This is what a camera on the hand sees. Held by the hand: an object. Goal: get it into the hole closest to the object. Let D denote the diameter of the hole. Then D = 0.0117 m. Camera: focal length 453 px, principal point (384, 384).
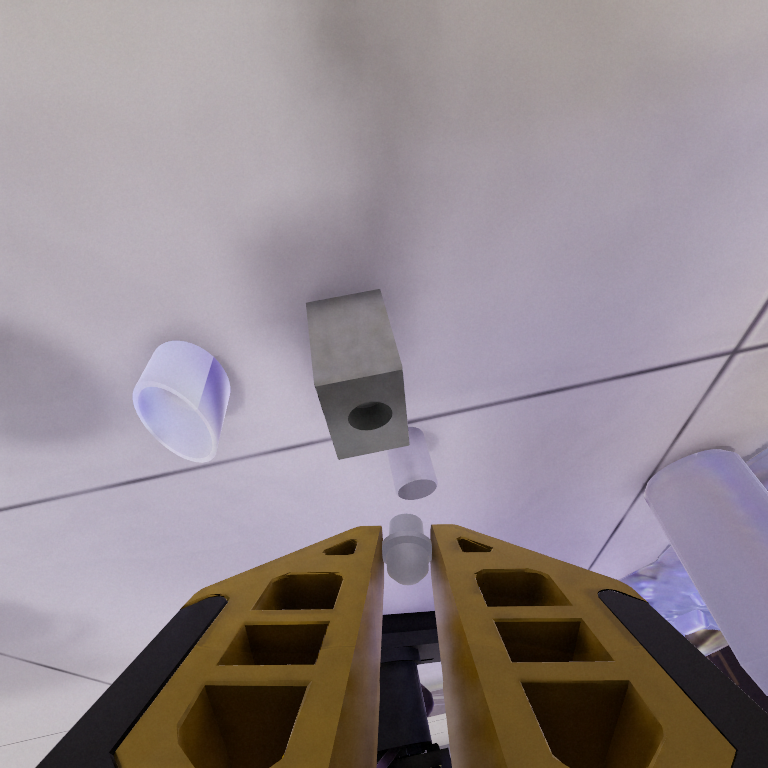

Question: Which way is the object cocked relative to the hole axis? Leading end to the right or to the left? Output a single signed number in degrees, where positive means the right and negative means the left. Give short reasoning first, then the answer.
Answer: Leading end at (406, 525)
10 mm back along its center line: (407, 565)
If it were straight, that would be at (416, 571)
The difference has a component of 7.3 px to the left
At about 4.99 px/mm, that's 7.3 / 4.99 = 1.5 mm
Its tail end leans asin(1.5 / 10) = 9° that way, so its leading end points to the right
So: 9
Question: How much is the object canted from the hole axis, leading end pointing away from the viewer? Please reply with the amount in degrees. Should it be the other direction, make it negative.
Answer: 17
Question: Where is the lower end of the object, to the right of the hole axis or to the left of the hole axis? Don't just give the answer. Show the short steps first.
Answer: Leading end at (406, 525), hole at (370, 416)
Gap along the axis ≈ 30.7 mm
Pushed straight in, it lands at (381, 415)
Its miss has a component of 11.3 px to the right
Scale that way ≈ 3.83 px/mm
Offset = 11.3 / 3.83 = 3.0 mm
So: right
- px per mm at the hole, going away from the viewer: 2.3
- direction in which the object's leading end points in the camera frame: [0.01, -0.53, 0.85]
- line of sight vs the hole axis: 52 degrees
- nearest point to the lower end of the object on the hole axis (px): (392, 527)
